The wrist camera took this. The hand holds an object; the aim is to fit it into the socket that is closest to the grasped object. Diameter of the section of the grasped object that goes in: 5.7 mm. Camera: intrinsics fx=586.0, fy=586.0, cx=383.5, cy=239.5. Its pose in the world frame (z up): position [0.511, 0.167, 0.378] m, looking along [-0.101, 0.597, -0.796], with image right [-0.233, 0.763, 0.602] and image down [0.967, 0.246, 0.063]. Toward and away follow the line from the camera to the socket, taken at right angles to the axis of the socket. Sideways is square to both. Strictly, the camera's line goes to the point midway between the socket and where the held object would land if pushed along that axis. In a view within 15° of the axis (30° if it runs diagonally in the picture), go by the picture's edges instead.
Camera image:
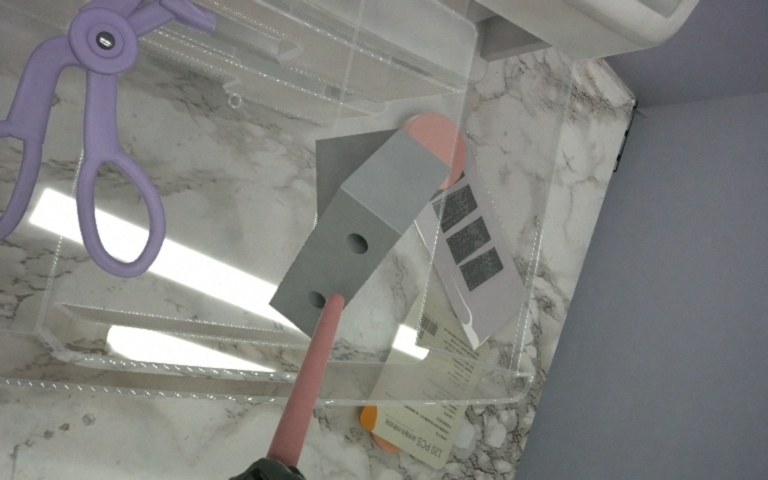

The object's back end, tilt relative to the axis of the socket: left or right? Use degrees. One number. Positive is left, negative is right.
-15
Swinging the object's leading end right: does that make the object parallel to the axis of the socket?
Yes
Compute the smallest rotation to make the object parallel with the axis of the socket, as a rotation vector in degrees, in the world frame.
[10, 5, -10]
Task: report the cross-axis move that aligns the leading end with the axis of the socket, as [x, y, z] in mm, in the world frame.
[-7.0, -5.2, 3.8]
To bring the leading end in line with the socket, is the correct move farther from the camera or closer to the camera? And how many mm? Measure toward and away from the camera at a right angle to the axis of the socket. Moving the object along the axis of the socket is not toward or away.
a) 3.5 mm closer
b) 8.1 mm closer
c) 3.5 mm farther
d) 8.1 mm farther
b
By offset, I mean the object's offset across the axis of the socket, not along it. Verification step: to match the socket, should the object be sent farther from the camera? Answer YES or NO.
NO
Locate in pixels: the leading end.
(336, 298)
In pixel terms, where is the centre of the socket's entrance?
(357, 243)
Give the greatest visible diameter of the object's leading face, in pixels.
18
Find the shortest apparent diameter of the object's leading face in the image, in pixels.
12
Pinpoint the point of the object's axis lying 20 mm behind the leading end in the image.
(317, 356)
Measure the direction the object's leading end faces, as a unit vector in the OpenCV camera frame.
[0.18, -0.63, 0.76]
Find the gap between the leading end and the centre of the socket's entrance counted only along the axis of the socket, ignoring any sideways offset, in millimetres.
12.7
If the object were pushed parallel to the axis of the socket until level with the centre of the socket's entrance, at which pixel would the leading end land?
(358, 271)
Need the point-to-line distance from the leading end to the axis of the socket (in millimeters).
9.6
